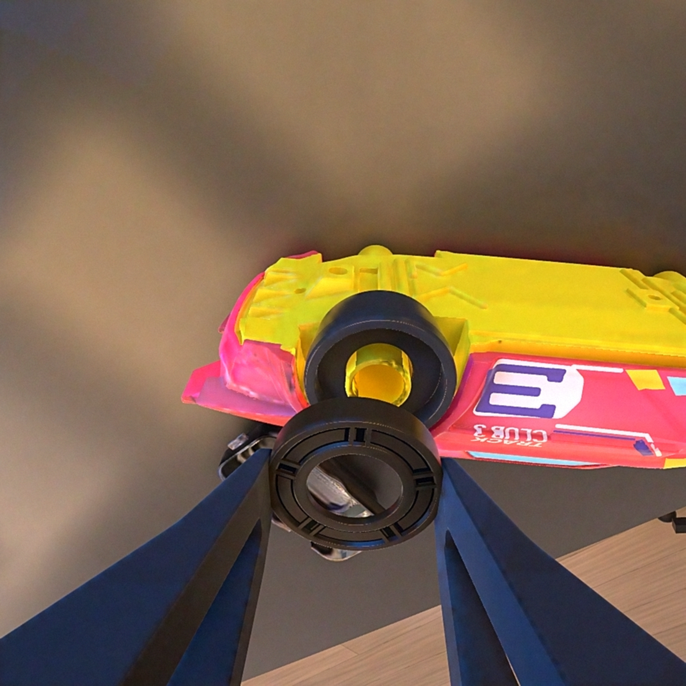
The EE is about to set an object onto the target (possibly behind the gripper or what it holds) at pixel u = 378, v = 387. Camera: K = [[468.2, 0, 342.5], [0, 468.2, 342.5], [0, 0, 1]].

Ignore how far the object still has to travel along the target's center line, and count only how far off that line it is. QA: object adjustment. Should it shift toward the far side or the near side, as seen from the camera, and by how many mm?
Far side, 5 mm

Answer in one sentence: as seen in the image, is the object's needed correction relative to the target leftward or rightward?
Its needed correction is rightward.
